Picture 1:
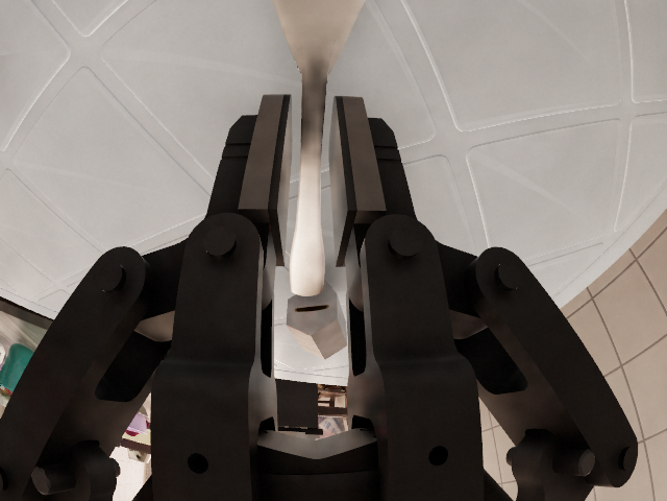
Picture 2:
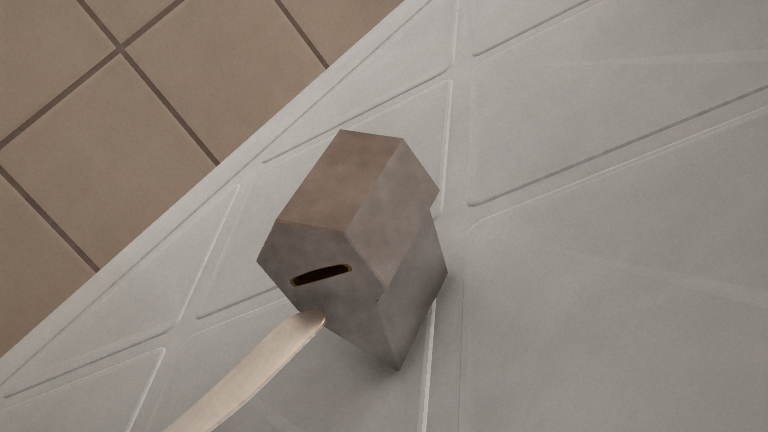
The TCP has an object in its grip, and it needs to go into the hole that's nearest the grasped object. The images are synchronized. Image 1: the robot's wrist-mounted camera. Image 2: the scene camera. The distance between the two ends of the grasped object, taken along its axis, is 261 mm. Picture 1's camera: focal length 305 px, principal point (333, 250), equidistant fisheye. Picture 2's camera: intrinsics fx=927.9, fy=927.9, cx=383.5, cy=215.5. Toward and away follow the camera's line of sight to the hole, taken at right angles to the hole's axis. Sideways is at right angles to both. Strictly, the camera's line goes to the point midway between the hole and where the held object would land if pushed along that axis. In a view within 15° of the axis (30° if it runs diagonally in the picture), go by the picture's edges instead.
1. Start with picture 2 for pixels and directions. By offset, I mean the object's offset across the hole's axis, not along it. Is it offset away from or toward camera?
Away

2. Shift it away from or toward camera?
Toward

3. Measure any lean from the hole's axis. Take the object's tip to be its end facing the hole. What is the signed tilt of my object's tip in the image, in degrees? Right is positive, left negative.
14.5°

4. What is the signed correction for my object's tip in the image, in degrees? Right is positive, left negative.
-14.5°

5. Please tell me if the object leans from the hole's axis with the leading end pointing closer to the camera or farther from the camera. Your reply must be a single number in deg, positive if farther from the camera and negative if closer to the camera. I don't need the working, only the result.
-7.9

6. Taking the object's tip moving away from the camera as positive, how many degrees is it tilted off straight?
-7.9°

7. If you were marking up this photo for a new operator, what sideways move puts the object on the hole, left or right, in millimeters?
Left, 3.9 mm

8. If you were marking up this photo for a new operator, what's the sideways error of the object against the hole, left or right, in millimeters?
Right, 3.9 mm
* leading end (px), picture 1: (307, 295)
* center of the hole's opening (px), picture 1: (311, 308)
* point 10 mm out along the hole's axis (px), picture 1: (306, 299)
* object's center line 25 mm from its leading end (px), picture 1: (306, 272)
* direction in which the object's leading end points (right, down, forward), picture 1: [-0.07, 0.55, 0.84]
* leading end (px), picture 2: (317, 310)
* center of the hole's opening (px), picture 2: (319, 274)
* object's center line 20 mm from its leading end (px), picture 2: (254, 368)
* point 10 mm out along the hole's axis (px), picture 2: (299, 305)
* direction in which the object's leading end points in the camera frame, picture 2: [0.62, -0.55, 0.56]
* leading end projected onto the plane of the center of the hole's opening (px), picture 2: (331, 286)
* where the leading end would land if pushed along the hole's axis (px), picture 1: (310, 302)

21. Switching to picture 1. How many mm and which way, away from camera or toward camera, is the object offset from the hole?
4.0 mm away from the camera.

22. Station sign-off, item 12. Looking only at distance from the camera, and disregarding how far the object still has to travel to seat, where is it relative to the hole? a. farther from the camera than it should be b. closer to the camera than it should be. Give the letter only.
a
